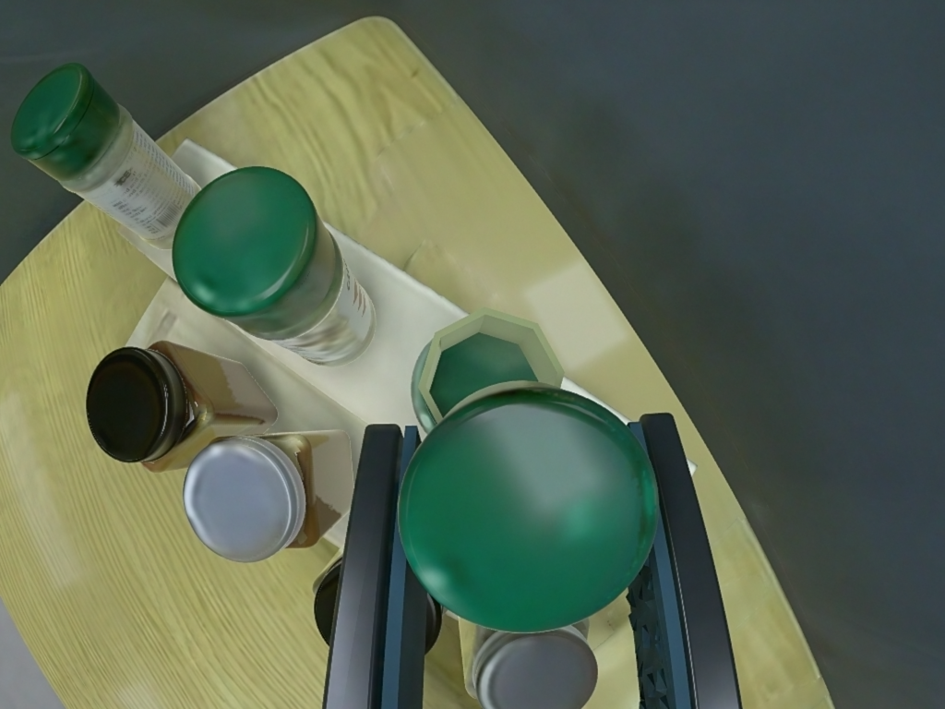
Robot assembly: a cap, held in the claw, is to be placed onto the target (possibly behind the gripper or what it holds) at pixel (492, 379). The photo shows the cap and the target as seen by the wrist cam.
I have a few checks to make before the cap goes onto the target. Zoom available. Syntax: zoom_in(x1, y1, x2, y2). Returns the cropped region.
zoom_in(320, 150, 870, 700)
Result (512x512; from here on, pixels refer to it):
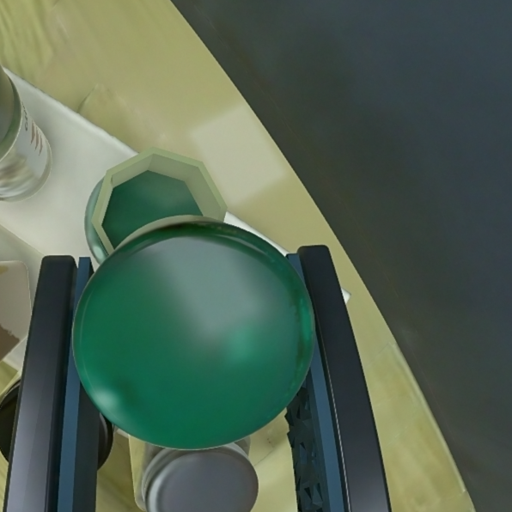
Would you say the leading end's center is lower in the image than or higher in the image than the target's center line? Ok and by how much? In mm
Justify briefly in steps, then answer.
Leading end at [187, 306], target at [160, 214]
Gap along the axis ≈ 10.1 mm
Pushed straight on, it lands at [179, 301]
Its miss has a component of 87.1 px down in the image
Scale that way ≈ 4.79 px/mm
Offset = 87.1 / 4.79 = 18.2 mm
Answer: 18.2 mm lower
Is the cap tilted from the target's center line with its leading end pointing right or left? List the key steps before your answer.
Leading end at [187, 306]
20 mm back along its center line: [195, 341]
If it were straight, that would be at [208, 322]
The difference has a component of 12.5 px left
At about 6.85 px/mm, that's 12.5 / 6.85 = 1.8 mm
Its back end leans asin(1.8 / 20) = 5° that way, so its leading end points right
Answer: Right
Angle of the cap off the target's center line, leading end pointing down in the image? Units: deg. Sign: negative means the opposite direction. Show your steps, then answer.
Leading end at [187, 306]
20 mm back along its center line: [195, 341]
If it were straight, that would be at [208, 322]
The difference has a component of 19.0 px down in the image
At about 6.77 px/mm, that's 19.0 / 6.77 = 2.8 mm
Its back end leans asin(2.8 / 20) = 8° that way, so its leading end points up in the image
Answer: -8
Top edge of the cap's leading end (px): [187, 214]
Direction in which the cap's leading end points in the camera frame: [0.04, 0.00, 1.00]
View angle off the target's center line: 7 degrees
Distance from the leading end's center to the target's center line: 18.6 mm
